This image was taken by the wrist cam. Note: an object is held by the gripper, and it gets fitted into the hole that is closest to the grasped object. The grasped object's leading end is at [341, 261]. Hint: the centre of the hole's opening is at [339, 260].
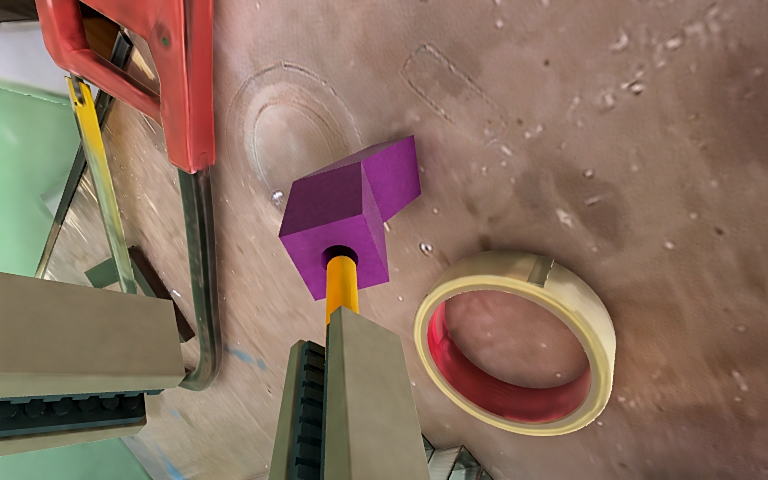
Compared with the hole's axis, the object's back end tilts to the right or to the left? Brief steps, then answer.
Leading end at [341, 261]
10 mm back along its center line: [341, 284]
If it were straight, that would be at [340, 282]
The difference has a component of 1.5 px to the right
At about 3.34 px/mm, that's 1.5 / 3.34 = 0.4 mm
Its back end leans asin(0.4 / 10) = 2° that way, so its leading end points to the left
Answer: right
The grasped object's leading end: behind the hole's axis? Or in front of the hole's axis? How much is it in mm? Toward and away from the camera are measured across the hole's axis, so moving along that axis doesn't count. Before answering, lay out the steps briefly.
Leading end at [341, 261], hole at [339, 260]
Gap along the axis ≈ 4.9 mm
Pushed straight in, it lands at [341, 252]
Its miss has a component of 8.0 px toward the viewer
Scale that way ≈ 2.35 px/mm
Offset = 8.0 / 2.35 = 3.4 mm
Answer: 3.4 mm in front
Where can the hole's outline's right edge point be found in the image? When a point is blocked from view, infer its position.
[358, 261]
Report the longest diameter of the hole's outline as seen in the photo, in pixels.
39
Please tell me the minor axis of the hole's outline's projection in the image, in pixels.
30
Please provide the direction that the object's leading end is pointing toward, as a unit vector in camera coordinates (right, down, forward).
[-0.10, -0.64, 0.77]
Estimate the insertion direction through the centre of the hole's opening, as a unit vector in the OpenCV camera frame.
[-0.06, -0.59, 0.81]
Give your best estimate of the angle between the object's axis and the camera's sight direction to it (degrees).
43
